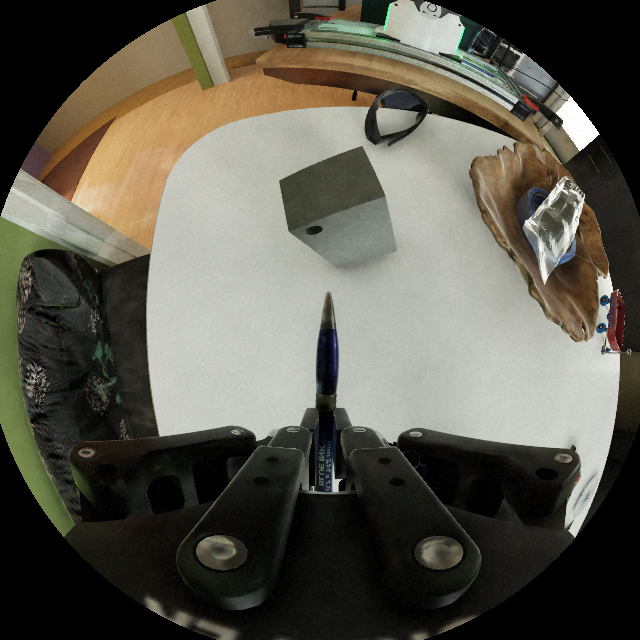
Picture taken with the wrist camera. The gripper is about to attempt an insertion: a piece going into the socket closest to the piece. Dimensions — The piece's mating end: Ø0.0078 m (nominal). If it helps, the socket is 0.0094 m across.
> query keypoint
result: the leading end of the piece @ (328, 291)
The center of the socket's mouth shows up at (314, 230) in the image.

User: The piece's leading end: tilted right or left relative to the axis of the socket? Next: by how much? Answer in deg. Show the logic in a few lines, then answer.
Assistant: Leading end at (328, 291)
50 mm back along its center line: (326, 390)
If it were straight, that would be at (349, 388)
The difference has a component of 23.2 px left
At about 2.01 px/mm, that's 23.2 / 2.01 = 11.5 mm
Its rear end leans asin(11.5 / 50) = 13° that way, so its leading end points right
So: 13 degrees right
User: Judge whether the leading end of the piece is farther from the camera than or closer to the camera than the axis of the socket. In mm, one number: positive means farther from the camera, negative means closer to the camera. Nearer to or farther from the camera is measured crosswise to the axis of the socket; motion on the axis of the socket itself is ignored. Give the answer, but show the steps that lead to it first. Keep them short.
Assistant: Leading end at (328, 291), socket at (314, 230)
Gap along the axis ≈ 33.0 mm
Pushed straight in, it lands at (315, 235)
Its miss has a component of 5.2 px farther from the camera
Scale that way ≈ 0.86 px/mm
Offset = 5.2 / 0.86 = 6.0 mm
So: 6.0
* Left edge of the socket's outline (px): (305, 232)
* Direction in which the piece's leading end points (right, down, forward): [0.02, -0.99, 0.11]
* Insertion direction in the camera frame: [-0.21, -0.97, 0.12]
